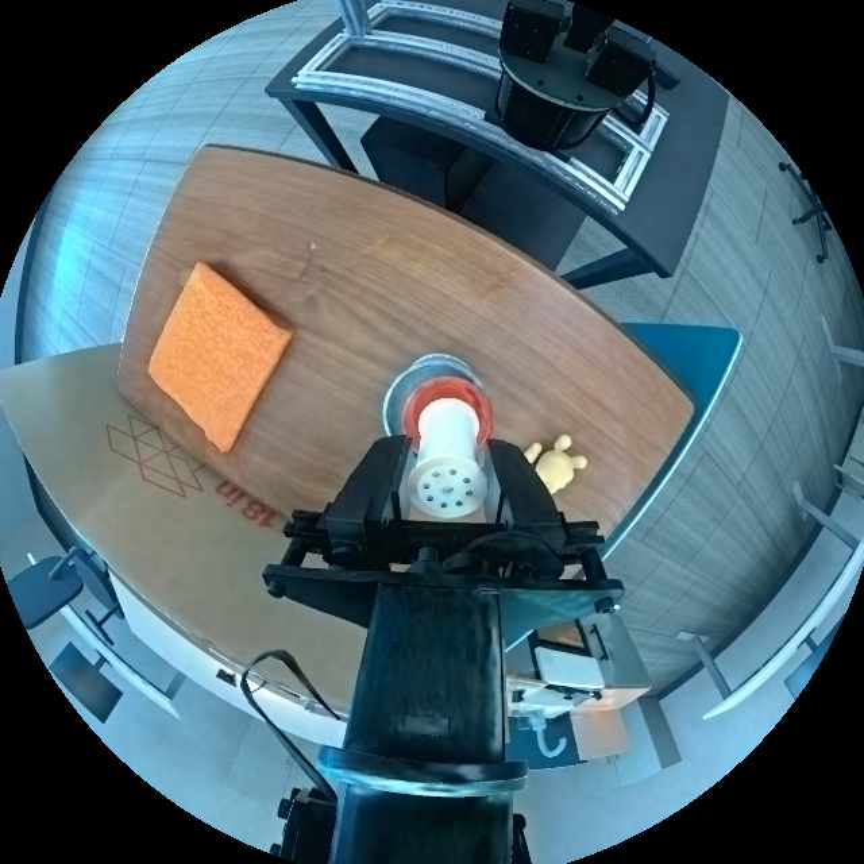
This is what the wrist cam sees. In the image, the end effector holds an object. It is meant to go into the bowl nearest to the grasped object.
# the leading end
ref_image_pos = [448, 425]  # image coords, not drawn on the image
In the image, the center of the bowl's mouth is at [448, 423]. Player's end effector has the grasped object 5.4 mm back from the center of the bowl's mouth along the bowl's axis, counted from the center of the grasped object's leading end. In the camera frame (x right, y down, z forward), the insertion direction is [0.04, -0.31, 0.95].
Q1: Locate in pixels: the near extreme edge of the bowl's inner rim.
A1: [446, 381]
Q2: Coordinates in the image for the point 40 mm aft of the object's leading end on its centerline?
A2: [447, 474]
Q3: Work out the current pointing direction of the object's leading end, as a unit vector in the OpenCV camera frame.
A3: [0.05, -0.48, 0.87]
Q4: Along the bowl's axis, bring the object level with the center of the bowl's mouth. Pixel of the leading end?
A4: [448, 422]
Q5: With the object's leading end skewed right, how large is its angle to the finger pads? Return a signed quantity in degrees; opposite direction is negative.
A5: -1
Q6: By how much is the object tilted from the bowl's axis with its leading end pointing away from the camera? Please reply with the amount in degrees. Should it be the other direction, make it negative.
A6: -11
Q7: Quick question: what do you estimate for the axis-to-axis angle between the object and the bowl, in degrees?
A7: 11°
